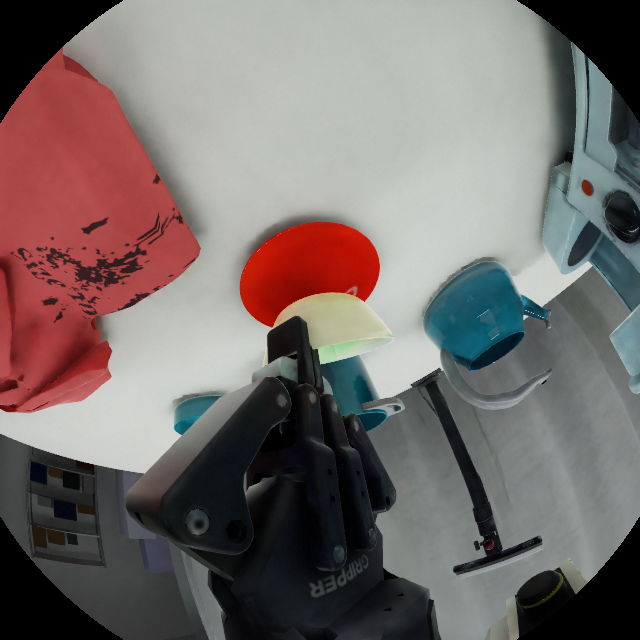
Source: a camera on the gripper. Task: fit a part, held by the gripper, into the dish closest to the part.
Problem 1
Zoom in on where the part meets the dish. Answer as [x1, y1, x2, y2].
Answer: [200, 140, 430, 370]
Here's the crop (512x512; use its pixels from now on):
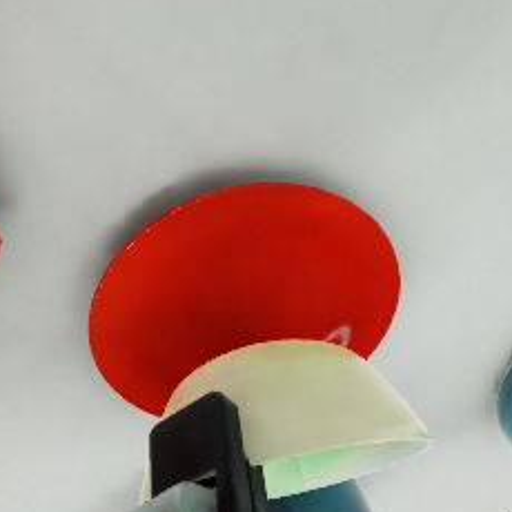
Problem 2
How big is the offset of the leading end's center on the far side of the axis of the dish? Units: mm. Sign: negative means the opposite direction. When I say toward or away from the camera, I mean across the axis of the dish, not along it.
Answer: -0.3
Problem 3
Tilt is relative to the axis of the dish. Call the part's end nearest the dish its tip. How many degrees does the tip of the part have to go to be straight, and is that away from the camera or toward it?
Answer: 22°, away from the camera
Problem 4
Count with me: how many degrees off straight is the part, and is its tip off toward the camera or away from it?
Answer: 22 degrees, toward the camera.
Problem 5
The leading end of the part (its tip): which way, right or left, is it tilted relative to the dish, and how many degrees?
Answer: Right, 6°
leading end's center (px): (260, 360)
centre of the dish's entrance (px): (247, 325)
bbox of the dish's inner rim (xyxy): [107, 206, 376, 413]
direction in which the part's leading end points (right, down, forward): [-0.21, -0.94, 0.26]
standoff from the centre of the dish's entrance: 15.8 mm
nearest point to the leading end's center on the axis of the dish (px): (259, 361)
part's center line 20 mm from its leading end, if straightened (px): (279, 414)
